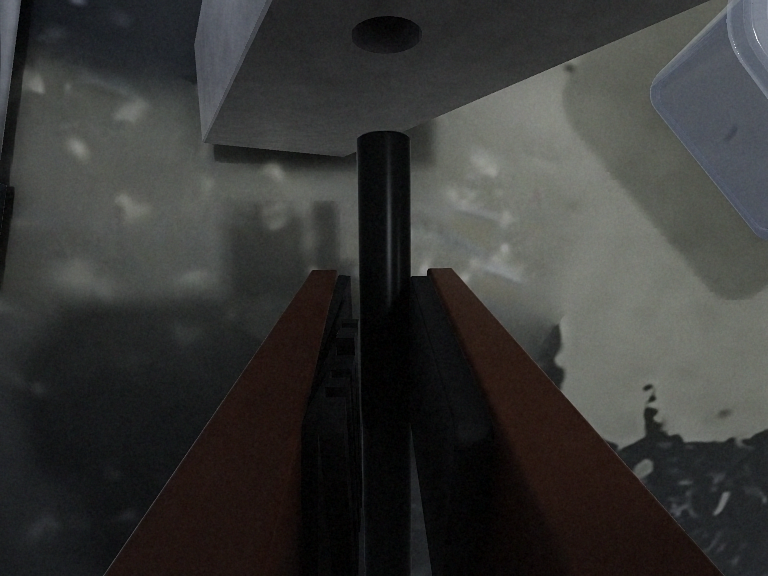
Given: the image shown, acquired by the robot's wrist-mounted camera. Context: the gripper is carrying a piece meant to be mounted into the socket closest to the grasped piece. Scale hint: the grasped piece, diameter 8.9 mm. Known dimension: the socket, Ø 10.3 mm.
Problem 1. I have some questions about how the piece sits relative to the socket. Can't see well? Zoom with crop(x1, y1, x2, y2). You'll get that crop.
crop(170, 0, 600, 430)
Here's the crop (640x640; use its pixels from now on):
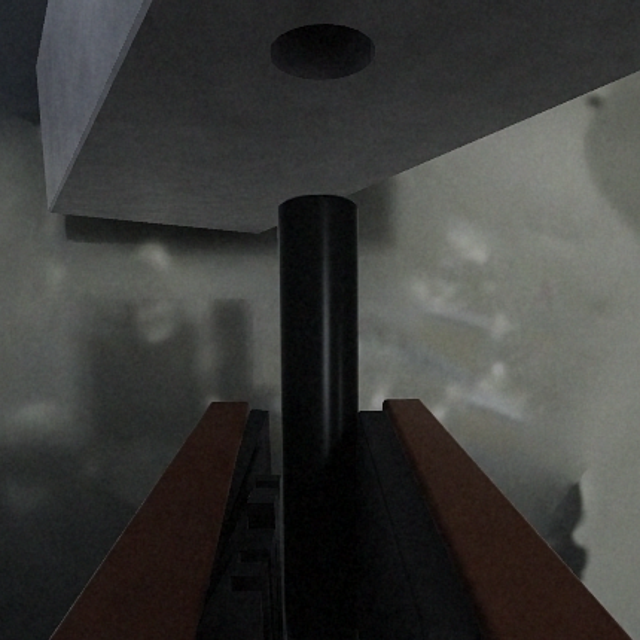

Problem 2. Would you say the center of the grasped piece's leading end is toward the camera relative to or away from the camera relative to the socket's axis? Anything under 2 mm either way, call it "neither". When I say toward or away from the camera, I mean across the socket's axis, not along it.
away

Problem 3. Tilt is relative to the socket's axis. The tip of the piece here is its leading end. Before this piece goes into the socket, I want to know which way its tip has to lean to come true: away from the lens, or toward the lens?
Toward the lens

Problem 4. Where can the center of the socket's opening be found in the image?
(322, 54)

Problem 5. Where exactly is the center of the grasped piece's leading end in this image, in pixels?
(317, 204)

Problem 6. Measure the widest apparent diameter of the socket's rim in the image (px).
106 px

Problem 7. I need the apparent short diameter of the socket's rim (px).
56 px

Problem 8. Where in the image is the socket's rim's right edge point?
(375, 53)

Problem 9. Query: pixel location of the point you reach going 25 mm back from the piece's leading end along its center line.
(320, 427)

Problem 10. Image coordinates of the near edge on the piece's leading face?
(317, 192)

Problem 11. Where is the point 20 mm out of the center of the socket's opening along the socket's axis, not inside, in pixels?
(324, 267)

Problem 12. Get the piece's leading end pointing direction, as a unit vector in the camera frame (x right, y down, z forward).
[-0.01, -0.99, -0.12]

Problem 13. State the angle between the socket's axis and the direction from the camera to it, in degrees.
64°

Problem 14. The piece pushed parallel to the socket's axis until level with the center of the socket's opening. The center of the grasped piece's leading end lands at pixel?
(316, 83)

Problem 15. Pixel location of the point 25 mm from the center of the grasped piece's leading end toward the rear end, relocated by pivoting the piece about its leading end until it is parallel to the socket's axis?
(320, 427)
